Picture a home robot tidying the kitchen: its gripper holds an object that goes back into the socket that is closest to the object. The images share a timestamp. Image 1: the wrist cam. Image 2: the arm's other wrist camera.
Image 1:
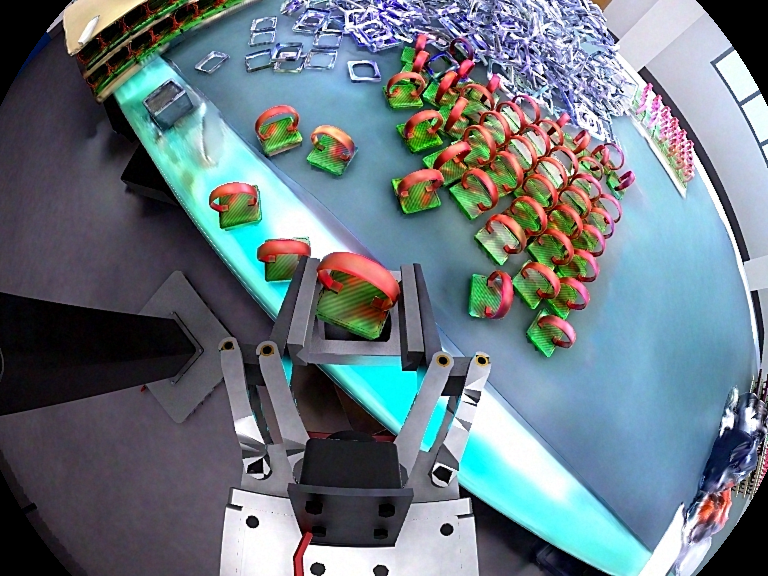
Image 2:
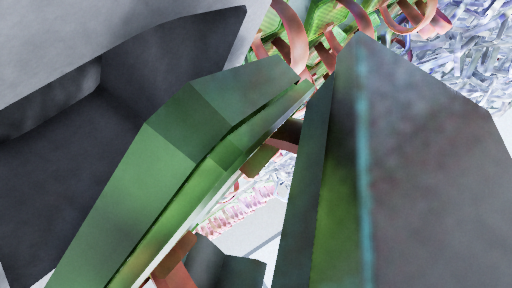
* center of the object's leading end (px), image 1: [356, 301]
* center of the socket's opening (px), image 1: [355, 309]
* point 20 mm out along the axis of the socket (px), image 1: [353, 298]
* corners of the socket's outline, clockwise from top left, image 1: [321, 279], [394, 281], [393, 342], [314, 339]
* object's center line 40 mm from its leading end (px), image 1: [357, 272]
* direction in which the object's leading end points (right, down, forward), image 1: [-0.11, 0.43, 0.89]
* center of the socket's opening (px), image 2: [130, 154]
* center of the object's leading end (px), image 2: [168, 166]
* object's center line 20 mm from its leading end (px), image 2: [257, 246]
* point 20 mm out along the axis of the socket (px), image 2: [223, 235]
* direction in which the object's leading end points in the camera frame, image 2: [-0.75, -0.66, 0.04]
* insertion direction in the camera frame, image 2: [-0.77, -0.63, 0.11]
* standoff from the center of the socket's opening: 5.6 mm
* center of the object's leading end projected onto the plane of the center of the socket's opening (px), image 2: [144, 146]
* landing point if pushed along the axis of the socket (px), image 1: [356, 305]
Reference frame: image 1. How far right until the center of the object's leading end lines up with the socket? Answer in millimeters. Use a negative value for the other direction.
-1.1
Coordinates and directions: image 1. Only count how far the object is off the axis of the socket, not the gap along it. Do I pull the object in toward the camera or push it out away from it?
Pull it in toward the camera, 3.1 mm.
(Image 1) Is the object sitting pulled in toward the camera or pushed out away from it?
Pushed out away from the camera, 3.1 mm.
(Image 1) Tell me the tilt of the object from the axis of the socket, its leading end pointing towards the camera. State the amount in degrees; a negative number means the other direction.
1
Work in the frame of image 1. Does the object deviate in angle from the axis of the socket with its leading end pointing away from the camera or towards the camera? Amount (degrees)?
towards, 1°
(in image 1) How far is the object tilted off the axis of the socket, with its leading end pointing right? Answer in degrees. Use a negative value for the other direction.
-4
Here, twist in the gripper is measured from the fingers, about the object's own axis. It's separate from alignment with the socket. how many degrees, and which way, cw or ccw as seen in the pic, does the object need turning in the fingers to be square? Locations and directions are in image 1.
19° ccw
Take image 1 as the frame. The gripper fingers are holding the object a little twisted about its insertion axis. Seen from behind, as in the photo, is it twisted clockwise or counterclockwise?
Clockwise
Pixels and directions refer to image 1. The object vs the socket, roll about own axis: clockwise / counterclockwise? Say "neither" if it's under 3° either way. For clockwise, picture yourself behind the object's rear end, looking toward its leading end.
clockwise
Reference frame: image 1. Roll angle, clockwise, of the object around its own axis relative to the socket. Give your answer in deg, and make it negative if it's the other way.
20
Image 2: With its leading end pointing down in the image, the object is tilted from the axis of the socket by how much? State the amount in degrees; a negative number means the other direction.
-1
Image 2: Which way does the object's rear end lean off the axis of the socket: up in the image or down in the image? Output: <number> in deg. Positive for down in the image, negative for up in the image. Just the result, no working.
1
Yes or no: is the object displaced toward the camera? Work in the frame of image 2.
No
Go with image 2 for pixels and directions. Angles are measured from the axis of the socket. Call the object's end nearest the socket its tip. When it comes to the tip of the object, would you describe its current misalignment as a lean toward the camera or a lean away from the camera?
Toward
